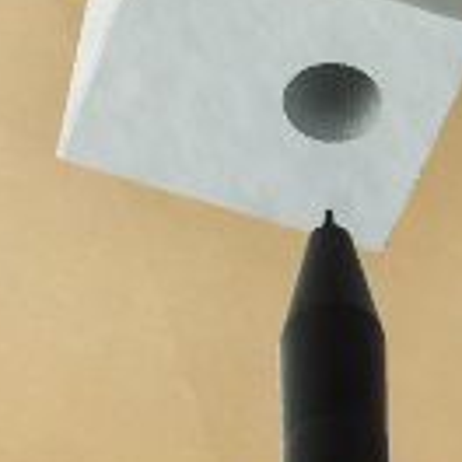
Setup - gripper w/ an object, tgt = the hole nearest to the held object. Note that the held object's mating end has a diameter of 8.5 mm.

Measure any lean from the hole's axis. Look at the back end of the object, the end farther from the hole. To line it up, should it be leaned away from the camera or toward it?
Away

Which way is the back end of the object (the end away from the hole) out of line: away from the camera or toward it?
Toward it

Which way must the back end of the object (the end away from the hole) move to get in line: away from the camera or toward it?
Away from the camera

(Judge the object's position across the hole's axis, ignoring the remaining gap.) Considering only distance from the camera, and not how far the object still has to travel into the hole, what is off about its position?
It is too far from the camera

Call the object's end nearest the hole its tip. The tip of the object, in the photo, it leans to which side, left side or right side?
left
